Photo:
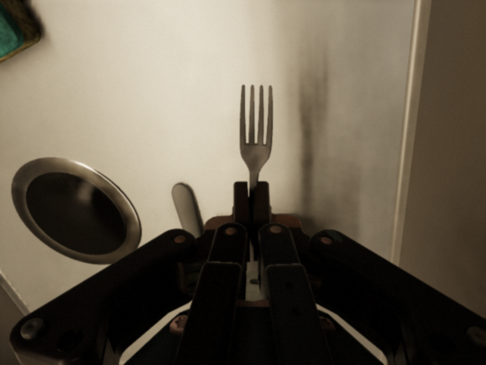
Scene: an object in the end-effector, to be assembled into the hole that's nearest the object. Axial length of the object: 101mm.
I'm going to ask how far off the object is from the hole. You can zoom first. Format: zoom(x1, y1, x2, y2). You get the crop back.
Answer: zoom(210, 230, 310, 330)
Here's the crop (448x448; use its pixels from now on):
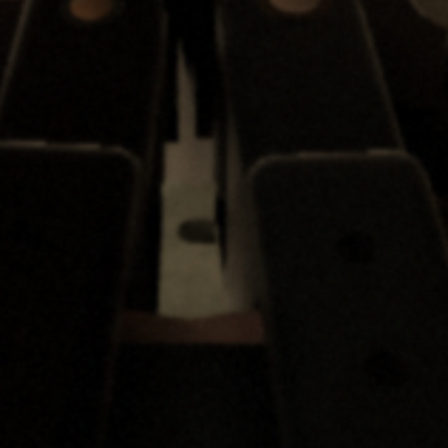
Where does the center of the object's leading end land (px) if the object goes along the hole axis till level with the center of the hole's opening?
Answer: (202, 248)
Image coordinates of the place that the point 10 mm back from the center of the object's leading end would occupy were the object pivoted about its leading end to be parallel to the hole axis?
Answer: (177, 123)
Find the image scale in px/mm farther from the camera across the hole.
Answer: 5.9
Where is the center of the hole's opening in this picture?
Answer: (206, 231)
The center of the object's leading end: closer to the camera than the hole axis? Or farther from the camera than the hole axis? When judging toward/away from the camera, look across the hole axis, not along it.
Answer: Closer
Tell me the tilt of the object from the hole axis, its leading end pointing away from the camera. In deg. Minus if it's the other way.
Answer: -2
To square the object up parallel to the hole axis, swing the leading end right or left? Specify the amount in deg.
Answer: Right, 10 degrees
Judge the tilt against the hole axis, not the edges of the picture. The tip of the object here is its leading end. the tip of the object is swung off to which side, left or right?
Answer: left
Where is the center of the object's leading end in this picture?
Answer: (189, 181)
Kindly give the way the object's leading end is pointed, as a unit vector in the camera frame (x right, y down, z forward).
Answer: [0.00, 0.89, 0.46]
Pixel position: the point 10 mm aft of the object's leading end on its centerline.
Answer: (190, 118)
